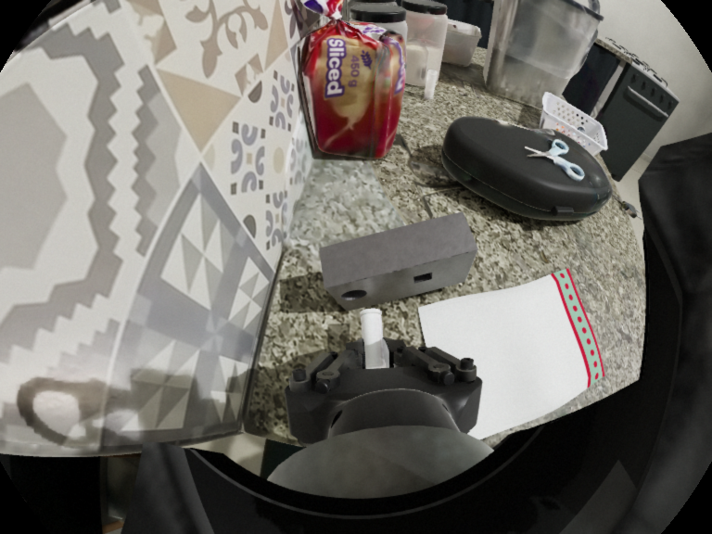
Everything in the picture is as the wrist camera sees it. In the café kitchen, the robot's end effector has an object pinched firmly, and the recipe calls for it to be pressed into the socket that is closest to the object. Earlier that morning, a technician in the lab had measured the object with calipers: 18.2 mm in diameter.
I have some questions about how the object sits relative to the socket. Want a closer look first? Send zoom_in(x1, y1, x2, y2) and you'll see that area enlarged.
zoom_in(290, 260, 430, 400)
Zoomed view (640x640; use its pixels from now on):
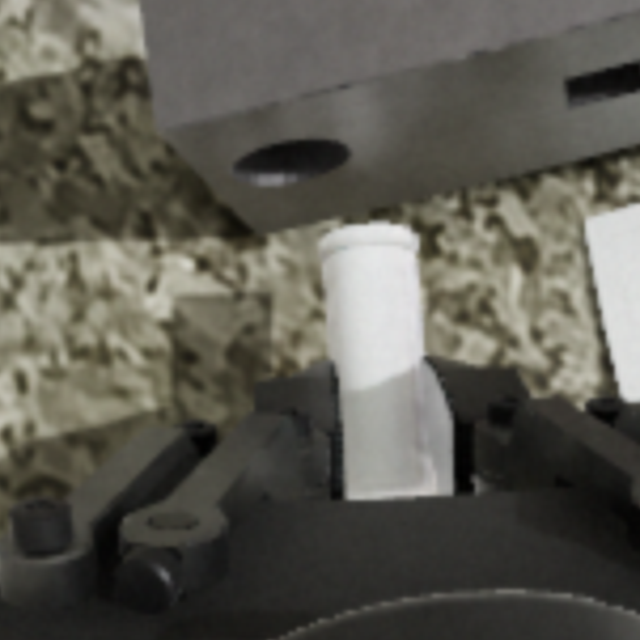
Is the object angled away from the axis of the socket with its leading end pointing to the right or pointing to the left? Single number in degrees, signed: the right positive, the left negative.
7
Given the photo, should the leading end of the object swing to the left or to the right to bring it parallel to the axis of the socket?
Left
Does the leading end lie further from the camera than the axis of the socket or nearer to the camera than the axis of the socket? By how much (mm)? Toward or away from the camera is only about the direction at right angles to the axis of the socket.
Hard to tell from this view: somewhere between 1.0 mm further and 12.0 mm further. I'd look again from closer, or from another side.
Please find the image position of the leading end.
(367, 237)
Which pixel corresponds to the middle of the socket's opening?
(290, 162)
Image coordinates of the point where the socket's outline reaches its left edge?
(230, 174)
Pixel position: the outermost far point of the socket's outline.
(295, 182)
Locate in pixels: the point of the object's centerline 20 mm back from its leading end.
(375, 341)
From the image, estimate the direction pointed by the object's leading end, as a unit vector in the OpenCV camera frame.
[-0.06, -0.89, 0.45]
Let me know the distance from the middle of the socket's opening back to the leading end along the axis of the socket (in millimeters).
16.4 mm
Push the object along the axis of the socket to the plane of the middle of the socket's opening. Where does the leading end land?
(351, 157)
